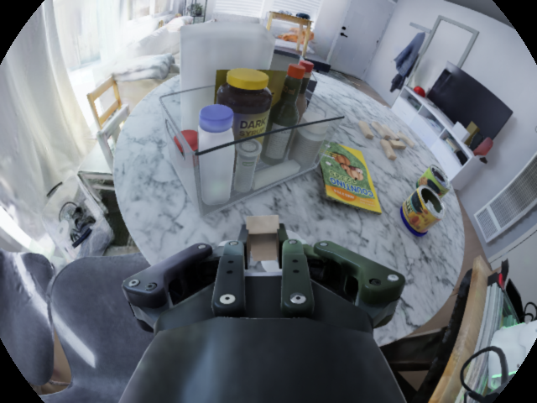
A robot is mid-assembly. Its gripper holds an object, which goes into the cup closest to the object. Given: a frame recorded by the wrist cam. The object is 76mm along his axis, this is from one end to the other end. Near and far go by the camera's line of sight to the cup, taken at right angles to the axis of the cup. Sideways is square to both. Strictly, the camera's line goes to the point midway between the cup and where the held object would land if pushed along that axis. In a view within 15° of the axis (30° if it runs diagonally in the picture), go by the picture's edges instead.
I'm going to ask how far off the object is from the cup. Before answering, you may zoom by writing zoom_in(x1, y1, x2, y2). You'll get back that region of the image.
zoom_in(190, 160, 330, 300)
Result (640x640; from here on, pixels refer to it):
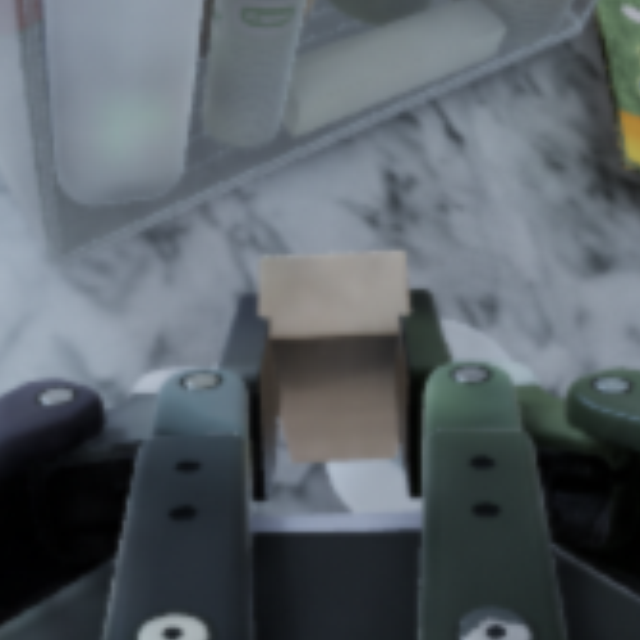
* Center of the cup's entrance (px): (442, 399)
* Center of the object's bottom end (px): (342, 431)
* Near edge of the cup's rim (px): (401, 469)
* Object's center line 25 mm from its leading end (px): (340, 396)
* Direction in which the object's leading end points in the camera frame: [0.00, 0.52, 0.85]
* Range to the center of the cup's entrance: 24.3 cm
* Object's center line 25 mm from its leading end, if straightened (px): (363, 388)
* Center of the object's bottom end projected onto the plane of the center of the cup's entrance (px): (337, 441)
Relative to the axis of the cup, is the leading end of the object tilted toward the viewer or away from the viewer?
Away
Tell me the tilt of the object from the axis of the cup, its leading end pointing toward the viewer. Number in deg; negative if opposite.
-10
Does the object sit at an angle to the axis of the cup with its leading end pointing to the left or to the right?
Right
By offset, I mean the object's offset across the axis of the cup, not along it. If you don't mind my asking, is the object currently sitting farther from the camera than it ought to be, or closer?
closer
